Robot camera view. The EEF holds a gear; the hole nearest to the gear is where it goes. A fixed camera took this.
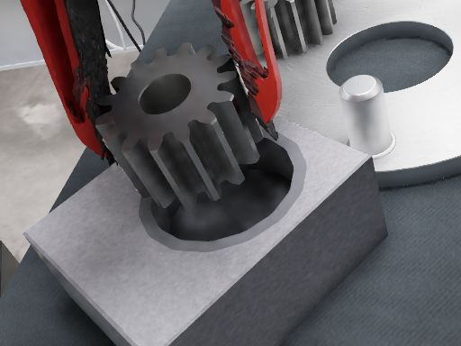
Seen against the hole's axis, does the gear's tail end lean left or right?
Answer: Left
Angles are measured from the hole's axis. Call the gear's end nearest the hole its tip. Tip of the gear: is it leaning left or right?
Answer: Right.
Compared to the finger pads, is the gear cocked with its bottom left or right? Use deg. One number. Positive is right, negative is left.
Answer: 0.1
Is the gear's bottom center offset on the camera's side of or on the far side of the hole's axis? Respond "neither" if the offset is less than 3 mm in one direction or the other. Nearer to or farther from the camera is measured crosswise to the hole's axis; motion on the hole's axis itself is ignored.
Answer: Far side
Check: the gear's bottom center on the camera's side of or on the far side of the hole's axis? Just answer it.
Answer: Far side
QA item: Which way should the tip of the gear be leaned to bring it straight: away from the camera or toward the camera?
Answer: The tip should be leaned 7.3° toward the camera.
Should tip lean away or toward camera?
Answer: toward
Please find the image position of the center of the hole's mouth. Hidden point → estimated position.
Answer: (220, 184)
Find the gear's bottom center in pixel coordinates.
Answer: (196, 153)
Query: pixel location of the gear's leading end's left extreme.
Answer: (133, 183)
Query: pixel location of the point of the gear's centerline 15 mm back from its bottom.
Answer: (178, 119)
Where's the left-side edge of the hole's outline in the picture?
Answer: (151, 214)
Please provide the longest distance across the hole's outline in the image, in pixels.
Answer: 149
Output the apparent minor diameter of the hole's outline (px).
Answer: 96
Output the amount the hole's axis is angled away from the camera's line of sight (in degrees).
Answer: 50.2
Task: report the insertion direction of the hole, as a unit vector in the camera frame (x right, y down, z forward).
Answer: [0.29, 0.72, 0.63]
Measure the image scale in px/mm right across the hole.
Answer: 3.4
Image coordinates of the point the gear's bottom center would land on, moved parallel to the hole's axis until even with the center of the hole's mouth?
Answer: (203, 168)
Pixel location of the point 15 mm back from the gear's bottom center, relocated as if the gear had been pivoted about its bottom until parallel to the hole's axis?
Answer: (179, 114)
